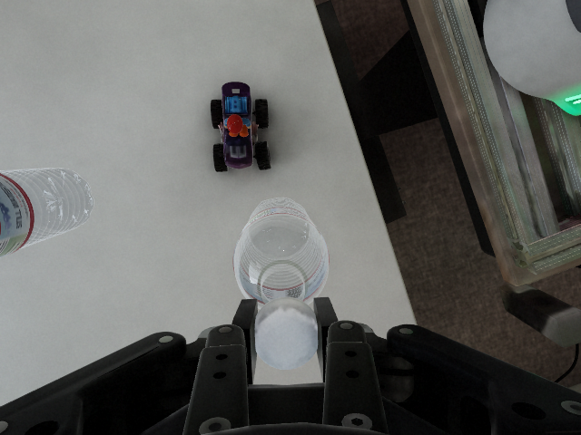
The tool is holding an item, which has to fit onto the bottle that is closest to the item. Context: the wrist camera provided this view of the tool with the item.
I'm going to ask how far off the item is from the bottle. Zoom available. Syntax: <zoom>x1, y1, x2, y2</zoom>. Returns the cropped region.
<zoom>220, 230, 380, 390</zoom>
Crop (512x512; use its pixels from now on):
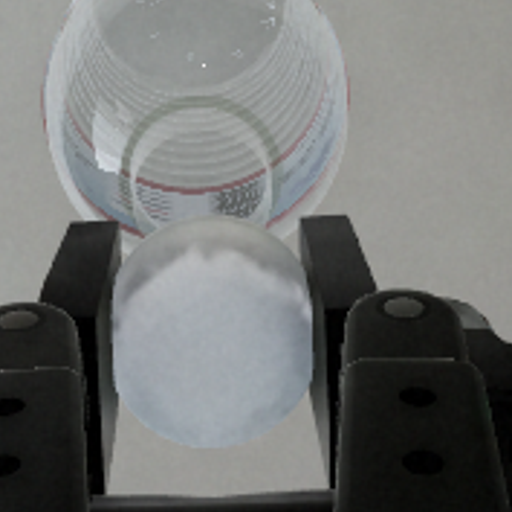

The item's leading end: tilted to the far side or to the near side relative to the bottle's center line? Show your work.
Leading end at (211, 314)
10 mm back along its center line: (212, 344)
If it were straight, that would be at (213, 349)
The difference has a component of 4.9 px to the near side
At about 7.29 px/mm, that's 4.9 / 7.29 = 0.7 mm
Its back end leans asin(0.7 / 10) = 4° that way, so its leading end points to the far side
Final answer: far side

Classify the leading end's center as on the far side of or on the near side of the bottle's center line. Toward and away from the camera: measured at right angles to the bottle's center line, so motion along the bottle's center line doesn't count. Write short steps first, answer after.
Leading end at (211, 314), bottle at (202, 198)
Gap along the axis ≈ 26.5 mm
Pushed straight on, it lands at (206, 238)
Its miss has a component of 40.2 px to the far side
Scale that way ≈ 6.0 px/mm
Offset = 40.2 / 6.0 = 6.7 mm
Final answer: far side

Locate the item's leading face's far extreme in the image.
(217, 413)

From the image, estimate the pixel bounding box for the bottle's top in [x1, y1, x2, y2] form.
[131, 129, 272, 265]

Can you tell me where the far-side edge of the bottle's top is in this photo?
(206, 265)

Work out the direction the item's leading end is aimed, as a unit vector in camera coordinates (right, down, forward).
[-0.03, -0.09, 1.00]

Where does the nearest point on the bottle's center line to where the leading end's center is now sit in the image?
(206, 267)
